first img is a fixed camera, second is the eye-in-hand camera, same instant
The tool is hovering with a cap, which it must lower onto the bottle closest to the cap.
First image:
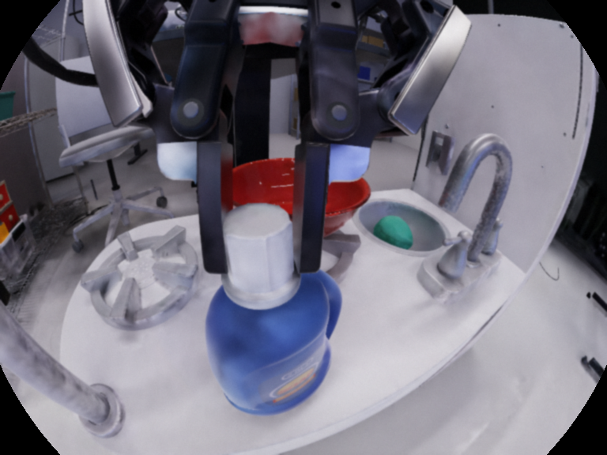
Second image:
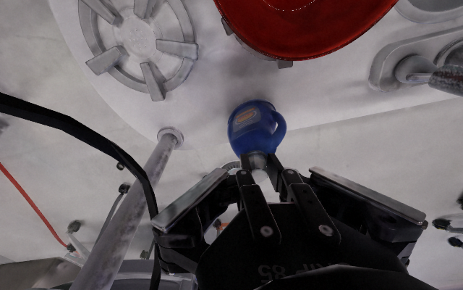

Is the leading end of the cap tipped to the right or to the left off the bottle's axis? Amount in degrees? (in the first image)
1 degree right
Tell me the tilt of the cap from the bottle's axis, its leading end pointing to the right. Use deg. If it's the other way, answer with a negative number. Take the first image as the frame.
1
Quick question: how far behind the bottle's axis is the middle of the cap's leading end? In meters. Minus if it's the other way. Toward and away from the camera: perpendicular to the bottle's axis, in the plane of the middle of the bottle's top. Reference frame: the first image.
-0.002
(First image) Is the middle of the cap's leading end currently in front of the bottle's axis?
Yes
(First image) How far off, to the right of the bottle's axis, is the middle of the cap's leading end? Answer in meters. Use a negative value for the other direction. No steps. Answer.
-0.002
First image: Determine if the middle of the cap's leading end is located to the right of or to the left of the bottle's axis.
Left
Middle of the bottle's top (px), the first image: (266, 283)
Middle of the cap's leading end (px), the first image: (261, 279)
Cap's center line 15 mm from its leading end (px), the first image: (257, 243)
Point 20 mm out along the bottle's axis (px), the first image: (263, 237)
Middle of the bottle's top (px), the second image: (256, 155)
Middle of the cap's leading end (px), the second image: (255, 159)
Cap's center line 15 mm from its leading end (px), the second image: (256, 169)
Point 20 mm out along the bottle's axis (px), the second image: (258, 168)
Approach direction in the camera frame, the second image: [0.01, -0.58, 0.82]
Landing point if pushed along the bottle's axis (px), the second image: (254, 157)
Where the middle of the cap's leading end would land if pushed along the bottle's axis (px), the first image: (262, 288)
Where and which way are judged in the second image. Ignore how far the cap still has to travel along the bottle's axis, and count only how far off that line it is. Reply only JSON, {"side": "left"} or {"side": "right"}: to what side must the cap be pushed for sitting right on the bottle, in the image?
{"side": "right"}
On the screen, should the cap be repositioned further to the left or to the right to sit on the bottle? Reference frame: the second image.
It should be repositioned further to the right.
